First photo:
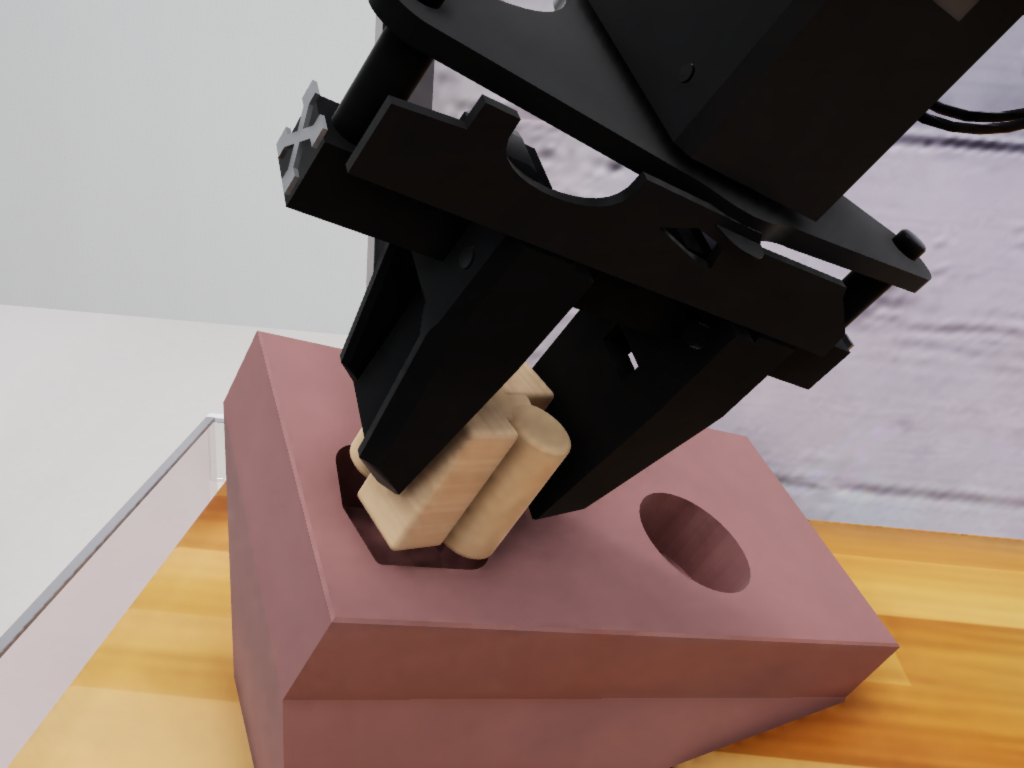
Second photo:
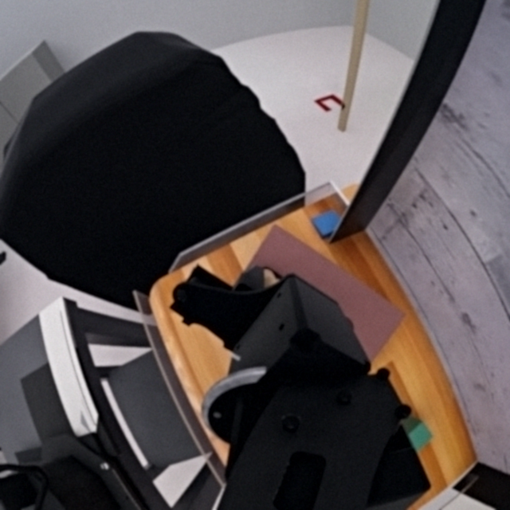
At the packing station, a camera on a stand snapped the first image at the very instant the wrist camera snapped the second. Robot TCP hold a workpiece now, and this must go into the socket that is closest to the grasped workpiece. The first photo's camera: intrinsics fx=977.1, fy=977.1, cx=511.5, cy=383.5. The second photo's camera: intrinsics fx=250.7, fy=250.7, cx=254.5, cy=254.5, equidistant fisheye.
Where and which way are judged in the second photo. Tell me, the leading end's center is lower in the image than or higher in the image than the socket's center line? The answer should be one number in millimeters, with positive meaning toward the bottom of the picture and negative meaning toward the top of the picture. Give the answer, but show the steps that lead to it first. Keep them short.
Leading end at [267, 290], socket at [267, 288]
Gap along the axis ≈ 1.9 mm
Pushed straight in, it lands at [267, 289]
Its miss has a component of 0.7 px toward the bottom of the picture
Scale that way ≈ 1.27 px/mm
Offset = 0.7 / 1.27 = 0.6 mm
=> +0.6

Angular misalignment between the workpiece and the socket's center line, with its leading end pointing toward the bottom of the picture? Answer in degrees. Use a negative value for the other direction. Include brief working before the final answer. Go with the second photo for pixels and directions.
Leading end at [267, 290]
10 mm back along its center line: [268, 293]
If it were straight, that would be at [268, 293]
The difference has a component of 0.2 px toward the bottom of the picture
At about 1.35 px/mm, that's 0.2 / 1.35 = 0.1 mm
Its back end leans asin(0.1 / 10) = 1° that way, so its leading end points toward the top of the picture
=> -1

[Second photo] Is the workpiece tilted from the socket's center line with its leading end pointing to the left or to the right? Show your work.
Leading end at [267, 290]
10 mm back along its center line: [268, 293]
If it were straight, that would be at [268, 293]
The difference has a component of 0.7 px to the right
At about 1.4 px/mm, that's 0.7 / 1.4 = 0.5 mm
Its back end leans asin(0.5 / 10) = 3° that way, so its leading end points to the left
=> Left
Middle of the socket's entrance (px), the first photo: [415, 506]
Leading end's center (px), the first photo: [423, 501]
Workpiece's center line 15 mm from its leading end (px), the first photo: [465, 439]
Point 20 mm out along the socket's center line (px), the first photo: [468, 424]
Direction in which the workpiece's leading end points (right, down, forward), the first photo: [-0.52, 0.74, 0.43]
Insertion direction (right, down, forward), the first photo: [-0.48, 0.74, 0.46]
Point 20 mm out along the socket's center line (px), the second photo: [268, 295]
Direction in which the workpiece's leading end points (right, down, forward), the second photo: [-0.03, -0.12, 0.99]
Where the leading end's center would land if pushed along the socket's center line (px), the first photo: [418, 508]
